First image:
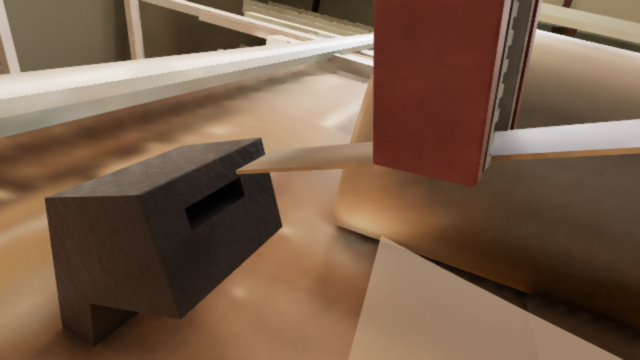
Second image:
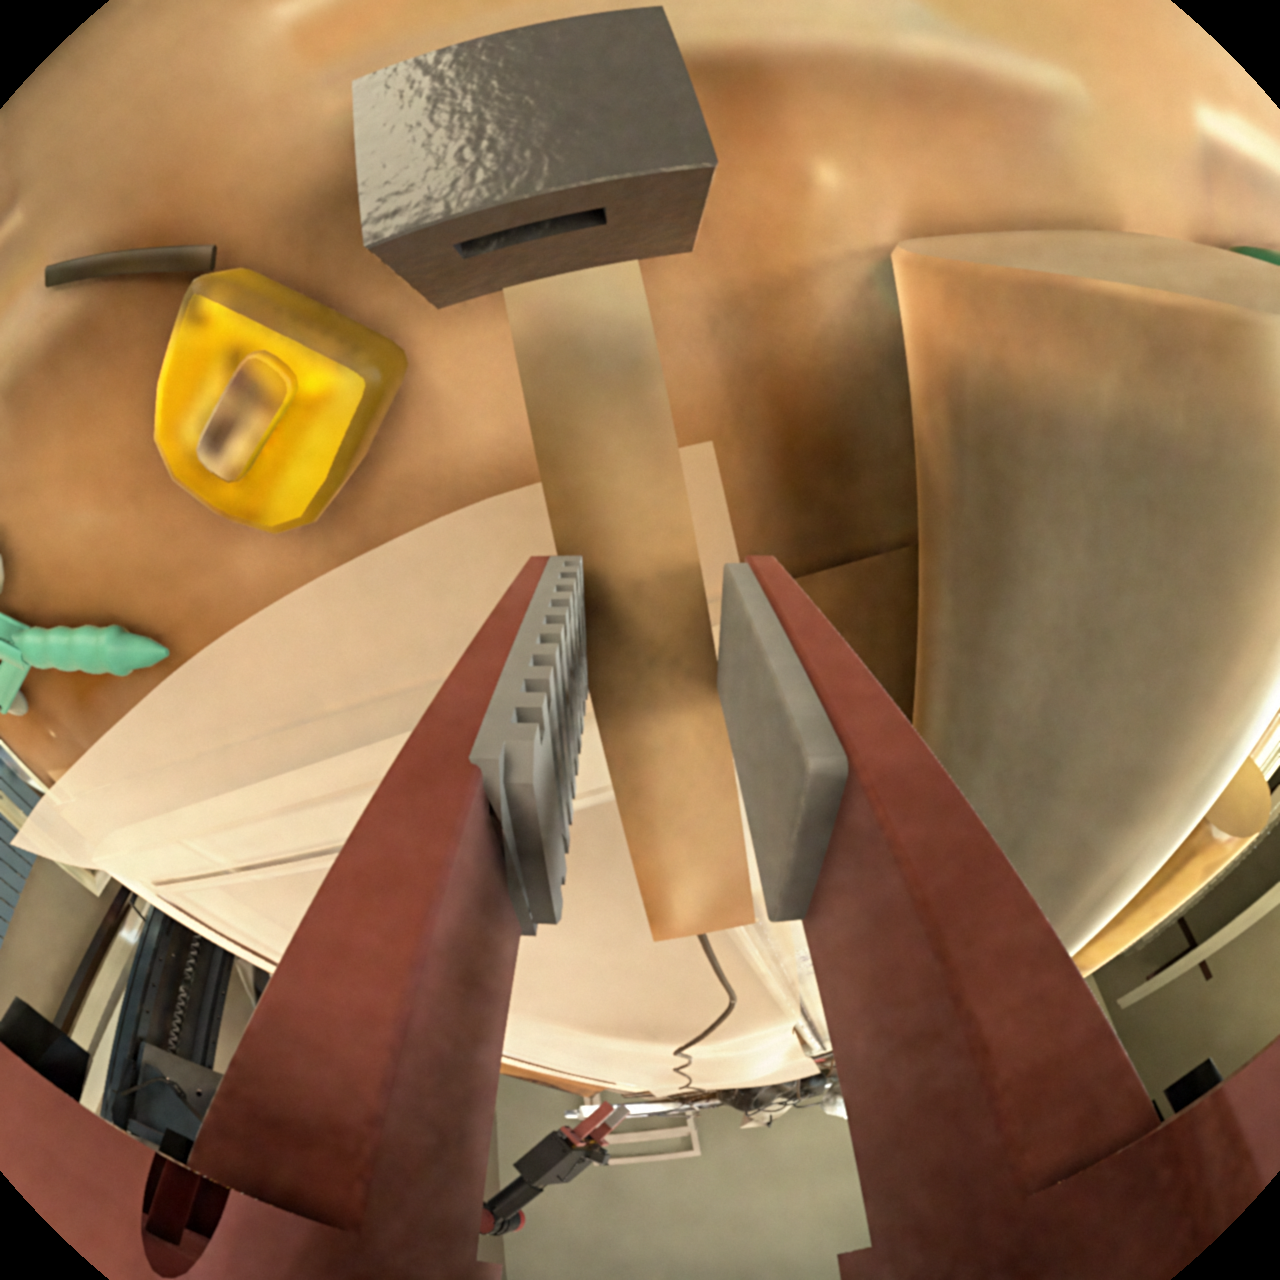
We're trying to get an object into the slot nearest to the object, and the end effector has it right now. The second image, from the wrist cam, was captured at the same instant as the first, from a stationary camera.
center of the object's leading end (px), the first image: [256, 161]
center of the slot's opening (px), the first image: [217, 201]
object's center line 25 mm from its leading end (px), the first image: [343, 155]
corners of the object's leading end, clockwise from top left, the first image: [235, 170], [274, 149], [274, 153], [236, 174]
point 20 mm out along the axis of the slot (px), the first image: [278, 201]
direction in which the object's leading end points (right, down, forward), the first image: [-0.89, 0.03, 0.46]
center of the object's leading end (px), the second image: [570, 273]
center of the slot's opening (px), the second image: [531, 232]
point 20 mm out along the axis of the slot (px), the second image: [554, 346]
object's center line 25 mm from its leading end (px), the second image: [606, 450]
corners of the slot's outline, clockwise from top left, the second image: [452, 244], [605, 206], [607, 224], [463, 259]
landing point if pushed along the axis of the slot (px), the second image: [553, 196]
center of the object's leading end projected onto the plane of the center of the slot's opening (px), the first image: [219, 163]

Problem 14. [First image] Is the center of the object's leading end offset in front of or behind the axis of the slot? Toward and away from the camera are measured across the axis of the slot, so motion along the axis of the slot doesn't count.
behind

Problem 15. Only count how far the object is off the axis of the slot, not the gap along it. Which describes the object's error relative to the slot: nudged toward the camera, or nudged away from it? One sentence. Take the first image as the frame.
It's nudged away from the camera.

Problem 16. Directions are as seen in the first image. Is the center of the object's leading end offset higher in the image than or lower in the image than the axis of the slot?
higher

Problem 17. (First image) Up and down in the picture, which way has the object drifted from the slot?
Up

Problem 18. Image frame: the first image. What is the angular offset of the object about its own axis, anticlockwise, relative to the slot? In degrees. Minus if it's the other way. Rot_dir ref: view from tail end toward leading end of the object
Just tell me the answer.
0

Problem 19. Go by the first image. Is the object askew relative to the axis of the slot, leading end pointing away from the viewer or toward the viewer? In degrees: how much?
0°

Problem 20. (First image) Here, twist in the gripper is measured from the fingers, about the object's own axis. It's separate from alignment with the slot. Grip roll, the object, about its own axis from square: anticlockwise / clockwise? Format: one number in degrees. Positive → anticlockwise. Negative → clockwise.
-1

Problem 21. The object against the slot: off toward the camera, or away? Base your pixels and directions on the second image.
toward the camera

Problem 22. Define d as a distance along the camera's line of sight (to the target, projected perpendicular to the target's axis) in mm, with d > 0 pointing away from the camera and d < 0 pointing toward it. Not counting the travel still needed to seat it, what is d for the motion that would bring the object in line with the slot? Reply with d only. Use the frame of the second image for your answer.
10
